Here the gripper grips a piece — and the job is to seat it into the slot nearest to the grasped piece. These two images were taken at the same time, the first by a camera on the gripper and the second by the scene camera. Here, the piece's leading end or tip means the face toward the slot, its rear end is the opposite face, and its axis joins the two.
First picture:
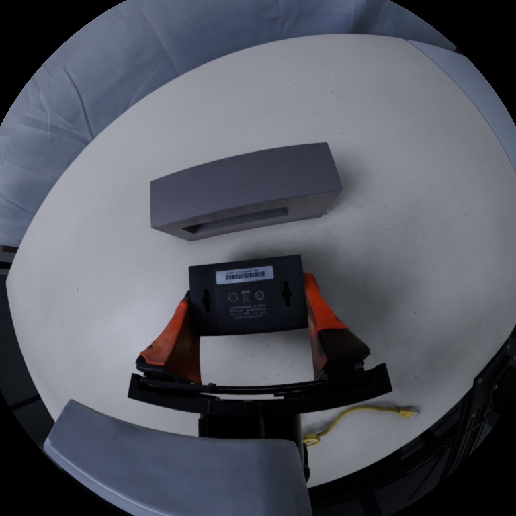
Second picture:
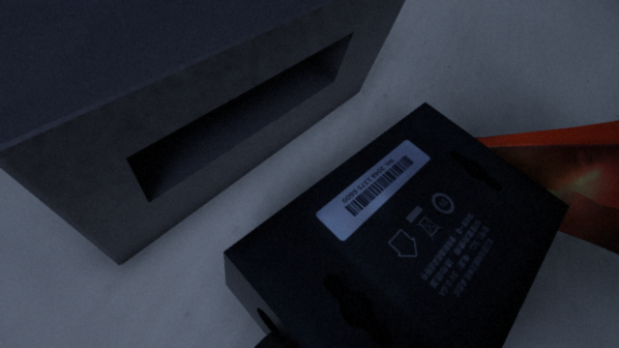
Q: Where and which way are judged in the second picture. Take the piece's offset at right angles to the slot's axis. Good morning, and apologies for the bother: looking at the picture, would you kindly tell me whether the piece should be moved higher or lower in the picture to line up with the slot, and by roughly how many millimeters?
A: Higher, by 1 mm

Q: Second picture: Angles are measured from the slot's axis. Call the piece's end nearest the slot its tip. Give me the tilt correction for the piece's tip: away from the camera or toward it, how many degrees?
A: Toward the camera, 6°

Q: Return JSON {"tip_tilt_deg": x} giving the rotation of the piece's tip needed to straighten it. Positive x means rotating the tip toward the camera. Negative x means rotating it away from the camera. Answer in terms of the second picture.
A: {"tip_tilt_deg": 6}

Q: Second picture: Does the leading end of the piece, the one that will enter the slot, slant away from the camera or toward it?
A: away

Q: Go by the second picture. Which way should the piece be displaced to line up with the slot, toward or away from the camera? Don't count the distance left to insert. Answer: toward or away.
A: toward

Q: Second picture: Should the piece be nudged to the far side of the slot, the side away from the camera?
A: No
